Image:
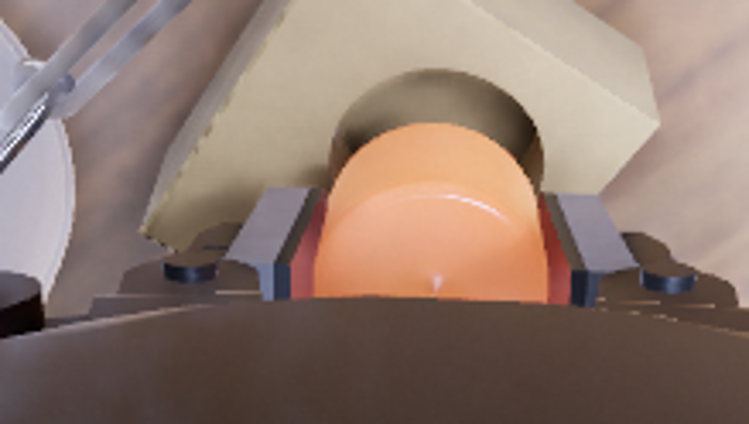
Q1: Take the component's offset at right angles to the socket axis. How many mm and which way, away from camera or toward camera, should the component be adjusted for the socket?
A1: 3.8 mm toward the camera.
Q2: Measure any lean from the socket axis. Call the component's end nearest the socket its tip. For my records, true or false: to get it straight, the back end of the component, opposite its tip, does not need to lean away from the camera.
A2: False
